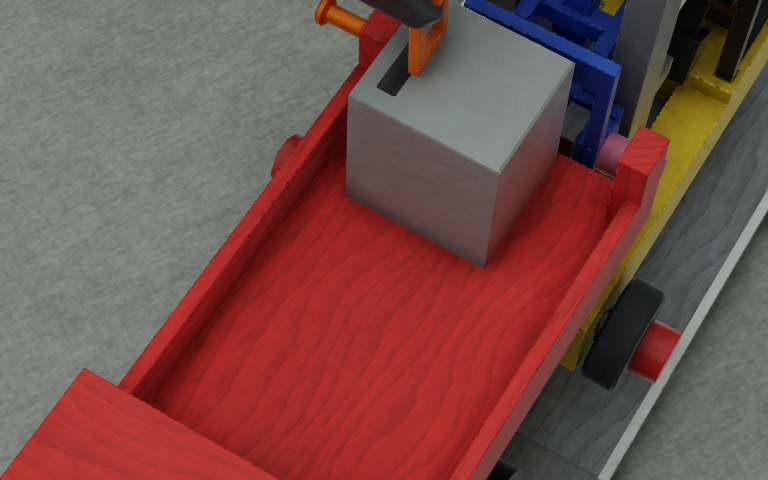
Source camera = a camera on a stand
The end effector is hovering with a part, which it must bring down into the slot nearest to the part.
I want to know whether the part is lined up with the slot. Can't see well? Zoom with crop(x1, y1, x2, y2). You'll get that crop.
crop(350, 0, 520, 170)
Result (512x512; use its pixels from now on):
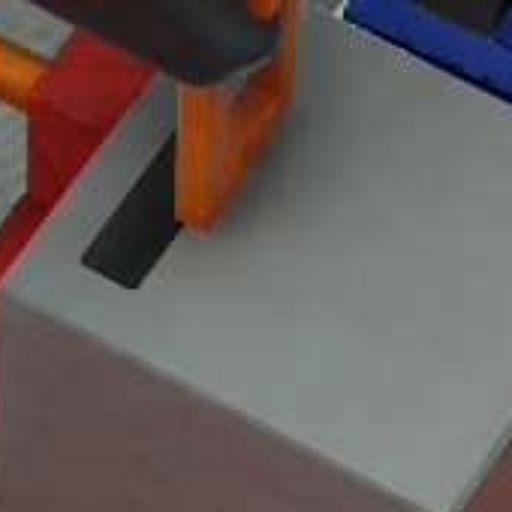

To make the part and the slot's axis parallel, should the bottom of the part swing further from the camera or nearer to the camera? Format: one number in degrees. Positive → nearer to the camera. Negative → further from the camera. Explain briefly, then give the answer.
Bottom at (233, 157)
10 mm back along its center line: (237, 79)
If it were straight, that would be at (240, 81)
The difference has a component of 2.0 px further from the camera
At about 10.8 px/mm, that's 2.0 / 10.8 = 0.2 mm
Its back end leans asin(0.2 / 10) = 1° that way, so its bottom points nearer to the camera
Answer: -1

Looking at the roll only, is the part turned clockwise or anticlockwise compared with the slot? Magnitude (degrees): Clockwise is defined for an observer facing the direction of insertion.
Anticlockwise, 4°

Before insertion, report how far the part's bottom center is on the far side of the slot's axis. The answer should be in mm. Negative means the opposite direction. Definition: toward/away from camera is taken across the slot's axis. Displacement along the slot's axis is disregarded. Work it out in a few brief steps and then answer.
Bottom at (233, 157), slot at (163, 199)
Gap along the axis ≈ 0.9 mm
Pushed straight in, it lands at (233, 164)
Its miss has a component of 40.2 px further from the camera
Scale that way ≈ 10.71 px/mm
Offset = 40.2 / 10.71 = 3.8 mm
Answer: +3.8

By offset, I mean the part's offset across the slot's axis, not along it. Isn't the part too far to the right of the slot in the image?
Yes

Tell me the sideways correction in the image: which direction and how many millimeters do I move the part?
Left, 5.2 mm

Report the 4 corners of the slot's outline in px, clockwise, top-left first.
(191, 106), (249, 136), (134, 293), (76, 262)

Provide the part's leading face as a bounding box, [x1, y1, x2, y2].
[172, 80, 293, 235]

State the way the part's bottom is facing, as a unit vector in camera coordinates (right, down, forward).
[-0.01, 0.51, 0.86]

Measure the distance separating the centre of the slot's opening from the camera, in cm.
45.3 cm

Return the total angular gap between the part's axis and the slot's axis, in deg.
2°
